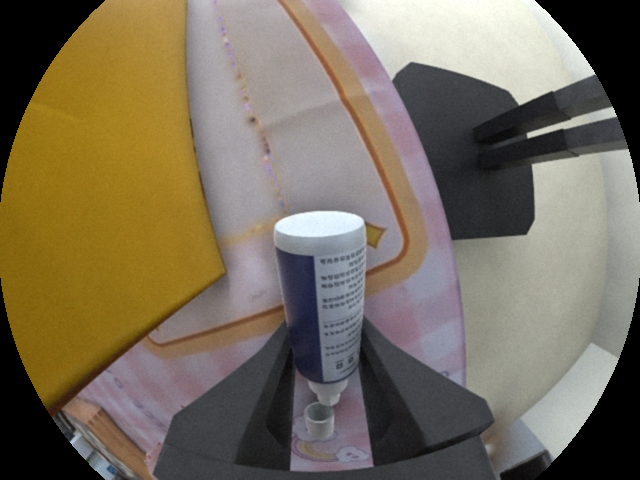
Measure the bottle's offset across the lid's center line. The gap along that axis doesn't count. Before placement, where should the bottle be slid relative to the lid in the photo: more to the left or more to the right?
It should be slid more to the left.

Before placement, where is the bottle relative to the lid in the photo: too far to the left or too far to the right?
It's too far to the right.

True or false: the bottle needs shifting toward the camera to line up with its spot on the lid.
True

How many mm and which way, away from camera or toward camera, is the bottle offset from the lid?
9 mm away from the camera.

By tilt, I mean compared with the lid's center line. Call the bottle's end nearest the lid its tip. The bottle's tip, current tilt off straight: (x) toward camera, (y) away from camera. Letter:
y

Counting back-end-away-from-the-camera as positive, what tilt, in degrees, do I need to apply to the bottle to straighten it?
14 degrees
